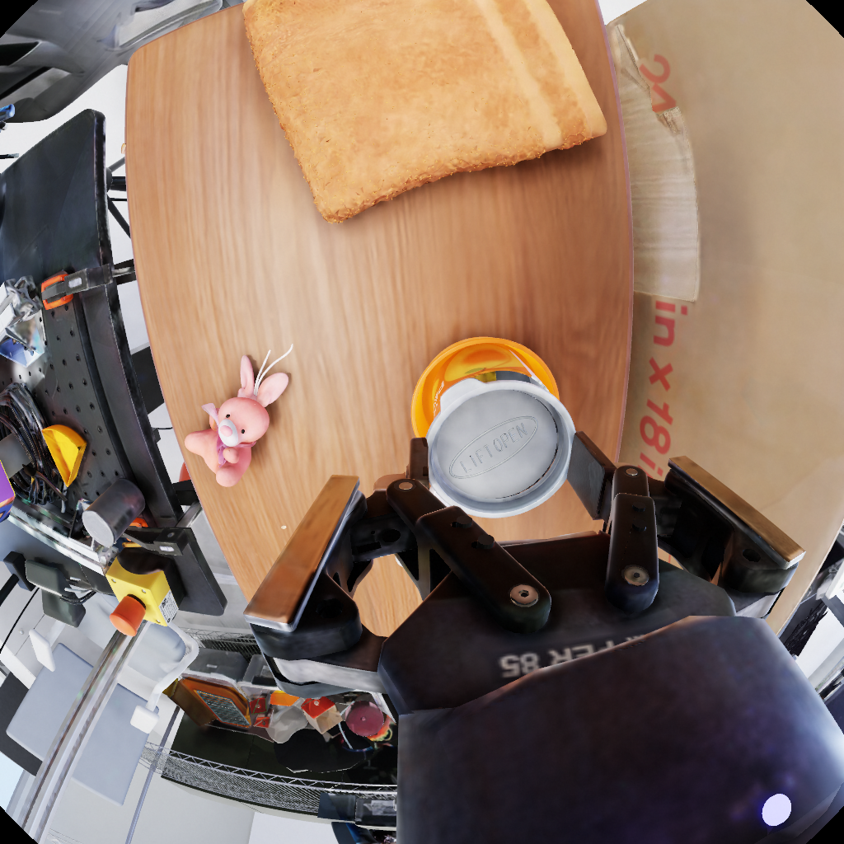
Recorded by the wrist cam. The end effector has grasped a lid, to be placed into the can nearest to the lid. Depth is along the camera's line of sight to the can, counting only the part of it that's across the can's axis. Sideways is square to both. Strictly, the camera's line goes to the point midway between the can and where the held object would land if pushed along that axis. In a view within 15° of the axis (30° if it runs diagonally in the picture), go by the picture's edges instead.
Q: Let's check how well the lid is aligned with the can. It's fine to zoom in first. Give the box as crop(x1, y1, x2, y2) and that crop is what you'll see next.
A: crop(390, 330, 630, 570)
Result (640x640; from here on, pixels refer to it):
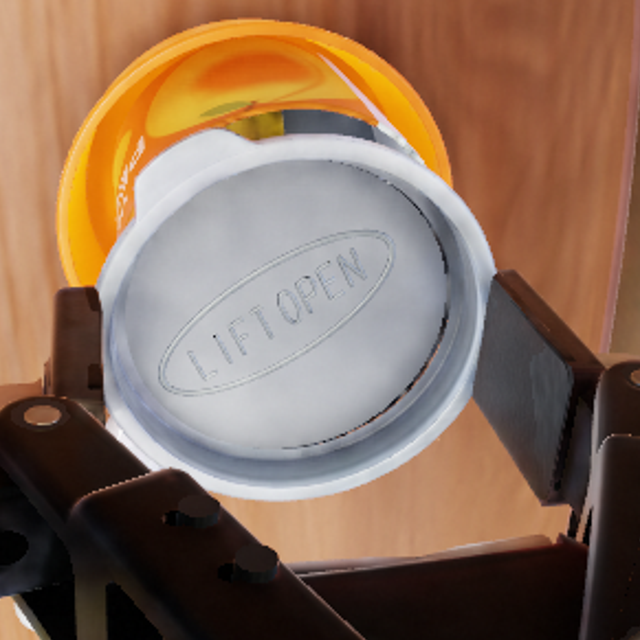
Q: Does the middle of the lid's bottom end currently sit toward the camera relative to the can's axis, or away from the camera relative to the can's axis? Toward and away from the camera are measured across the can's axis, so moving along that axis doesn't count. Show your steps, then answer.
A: Leading end at [289, 310], can at [288, 262]
Gap along the axis ≈ 27.6 mm
Pushed straight in, it lands at [263, 243]
Its miss has a component of 27.8 px toward the camera
Scale that way ≈ 4.72 px/mm
Offset = 27.8 / 4.72 = 5.9 mm
Answer: Toward
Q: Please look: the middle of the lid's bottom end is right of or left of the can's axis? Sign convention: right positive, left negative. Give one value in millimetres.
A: -3.0
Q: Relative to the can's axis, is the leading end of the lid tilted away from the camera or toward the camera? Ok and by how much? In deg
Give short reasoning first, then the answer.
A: If it were straight, the lid would be seen about 30° from end-on
It's seen about 30° from end-on
Its tail end leans 30 - 30 = 0°
Answer: 0 degrees
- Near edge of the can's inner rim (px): [229, 119]
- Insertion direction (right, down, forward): [-0.01, -0.40, 0.91]
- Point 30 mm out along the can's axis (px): [320, 338]
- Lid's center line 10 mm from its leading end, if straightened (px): [301, 339]
